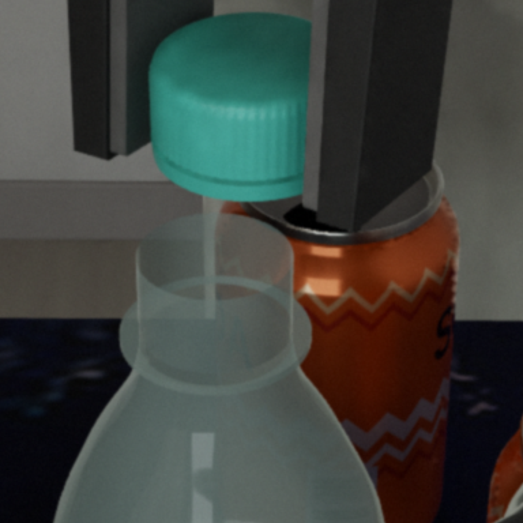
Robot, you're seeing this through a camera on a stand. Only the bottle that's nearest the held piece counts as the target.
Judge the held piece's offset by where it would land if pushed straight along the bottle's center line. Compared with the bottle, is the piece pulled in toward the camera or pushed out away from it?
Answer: Pushed out
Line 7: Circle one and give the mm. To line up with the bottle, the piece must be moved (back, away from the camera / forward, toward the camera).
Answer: Forward, toward the camera, 12.0 mm
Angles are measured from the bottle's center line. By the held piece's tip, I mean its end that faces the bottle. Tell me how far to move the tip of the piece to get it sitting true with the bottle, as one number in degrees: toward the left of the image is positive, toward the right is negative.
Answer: 2°
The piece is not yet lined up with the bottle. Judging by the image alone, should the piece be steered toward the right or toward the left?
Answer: Toward the left
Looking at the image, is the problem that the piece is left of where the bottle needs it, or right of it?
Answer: It's right of it.
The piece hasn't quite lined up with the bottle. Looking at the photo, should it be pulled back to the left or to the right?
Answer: It should be pulled back to the left.
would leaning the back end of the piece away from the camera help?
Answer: yes
